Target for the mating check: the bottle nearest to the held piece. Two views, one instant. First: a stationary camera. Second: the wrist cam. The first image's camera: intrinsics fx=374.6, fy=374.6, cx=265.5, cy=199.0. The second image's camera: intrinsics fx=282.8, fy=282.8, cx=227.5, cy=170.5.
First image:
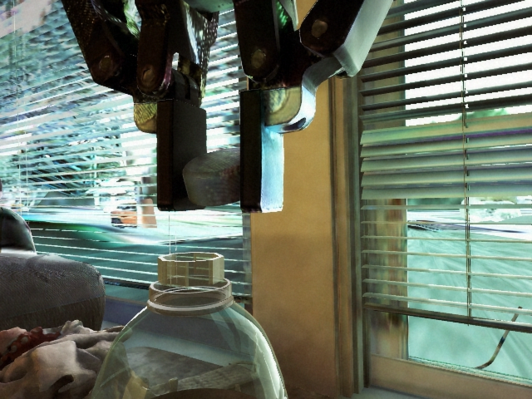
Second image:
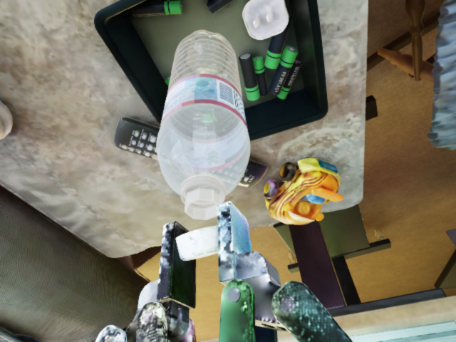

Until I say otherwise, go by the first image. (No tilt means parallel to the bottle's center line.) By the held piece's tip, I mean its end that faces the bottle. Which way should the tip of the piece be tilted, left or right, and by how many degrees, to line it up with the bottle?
Left, 13.5 degrees
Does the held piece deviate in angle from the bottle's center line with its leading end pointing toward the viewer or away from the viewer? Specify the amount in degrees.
Away, 23.6°
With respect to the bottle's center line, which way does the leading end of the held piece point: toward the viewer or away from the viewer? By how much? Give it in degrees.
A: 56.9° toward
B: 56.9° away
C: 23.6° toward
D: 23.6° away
D
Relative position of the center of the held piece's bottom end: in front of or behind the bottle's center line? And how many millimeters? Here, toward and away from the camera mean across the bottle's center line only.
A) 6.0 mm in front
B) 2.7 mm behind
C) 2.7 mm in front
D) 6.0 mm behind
D
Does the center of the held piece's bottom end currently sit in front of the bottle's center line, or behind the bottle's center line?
Behind
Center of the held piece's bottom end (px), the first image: x=226, y=188
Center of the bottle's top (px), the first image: x=191, y=256
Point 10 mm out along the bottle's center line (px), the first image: x=190, y=226
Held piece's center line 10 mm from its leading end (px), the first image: x=220, y=162
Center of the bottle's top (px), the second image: x=202, y=209
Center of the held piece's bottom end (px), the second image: x=203, y=231
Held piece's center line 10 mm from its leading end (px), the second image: x=207, y=252
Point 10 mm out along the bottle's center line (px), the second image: x=202, y=224
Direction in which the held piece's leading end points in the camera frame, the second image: [-0.25, -0.92, 0.31]
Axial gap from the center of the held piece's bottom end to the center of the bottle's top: 22.5 mm
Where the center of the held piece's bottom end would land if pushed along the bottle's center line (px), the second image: x=203, y=195
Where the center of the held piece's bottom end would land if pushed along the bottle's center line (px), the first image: x=226, y=252
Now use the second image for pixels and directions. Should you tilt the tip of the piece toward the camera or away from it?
away
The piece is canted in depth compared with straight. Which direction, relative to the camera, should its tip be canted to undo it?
Away from the camera
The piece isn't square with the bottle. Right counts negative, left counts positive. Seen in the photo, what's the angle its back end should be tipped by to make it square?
13.6°
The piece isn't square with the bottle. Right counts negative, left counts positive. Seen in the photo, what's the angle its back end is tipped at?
-13.6°
